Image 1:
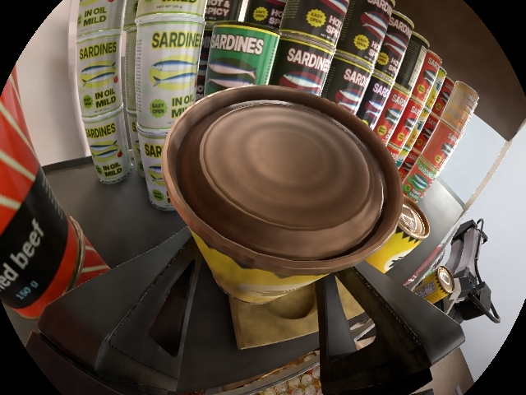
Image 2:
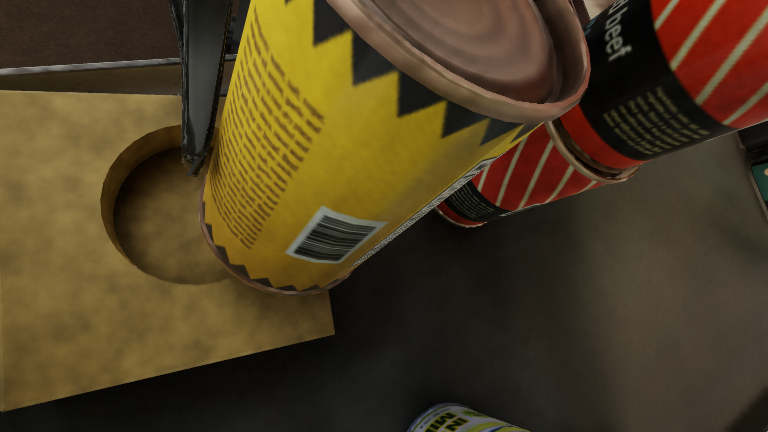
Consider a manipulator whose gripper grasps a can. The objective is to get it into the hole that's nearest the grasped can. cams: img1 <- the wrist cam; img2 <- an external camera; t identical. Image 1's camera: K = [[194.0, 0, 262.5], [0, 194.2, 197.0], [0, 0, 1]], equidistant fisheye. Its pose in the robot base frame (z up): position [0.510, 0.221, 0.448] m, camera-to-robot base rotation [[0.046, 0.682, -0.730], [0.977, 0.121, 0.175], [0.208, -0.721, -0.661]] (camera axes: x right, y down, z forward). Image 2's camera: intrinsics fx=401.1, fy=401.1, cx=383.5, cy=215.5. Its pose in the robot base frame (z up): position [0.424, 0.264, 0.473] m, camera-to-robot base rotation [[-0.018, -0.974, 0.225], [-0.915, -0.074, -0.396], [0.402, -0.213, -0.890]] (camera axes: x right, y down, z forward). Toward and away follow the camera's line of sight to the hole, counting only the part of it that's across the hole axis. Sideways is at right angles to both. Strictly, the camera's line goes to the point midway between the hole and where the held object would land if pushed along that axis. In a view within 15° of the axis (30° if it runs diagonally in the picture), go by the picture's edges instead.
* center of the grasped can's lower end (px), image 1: x=255, y=259
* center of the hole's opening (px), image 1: x=290, y=280
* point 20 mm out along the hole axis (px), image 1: x=301, y=267
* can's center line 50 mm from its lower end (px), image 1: x=268, y=220
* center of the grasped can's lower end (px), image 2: x=291, y=213
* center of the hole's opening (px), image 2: x=199, y=201
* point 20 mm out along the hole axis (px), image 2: x=199, y=184
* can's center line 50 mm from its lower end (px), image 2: x=356, y=116
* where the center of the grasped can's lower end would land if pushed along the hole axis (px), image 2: x=281, y=224
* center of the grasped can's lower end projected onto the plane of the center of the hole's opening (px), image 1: x=251, y=271

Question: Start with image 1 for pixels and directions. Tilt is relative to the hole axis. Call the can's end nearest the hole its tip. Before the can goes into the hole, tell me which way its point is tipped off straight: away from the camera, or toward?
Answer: Away

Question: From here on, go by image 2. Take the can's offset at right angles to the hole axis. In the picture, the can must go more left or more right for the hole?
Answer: More left

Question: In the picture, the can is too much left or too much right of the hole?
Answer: Too much right

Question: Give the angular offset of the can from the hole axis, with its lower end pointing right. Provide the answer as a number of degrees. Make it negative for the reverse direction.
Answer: -5

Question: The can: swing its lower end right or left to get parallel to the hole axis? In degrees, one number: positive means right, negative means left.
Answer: 5
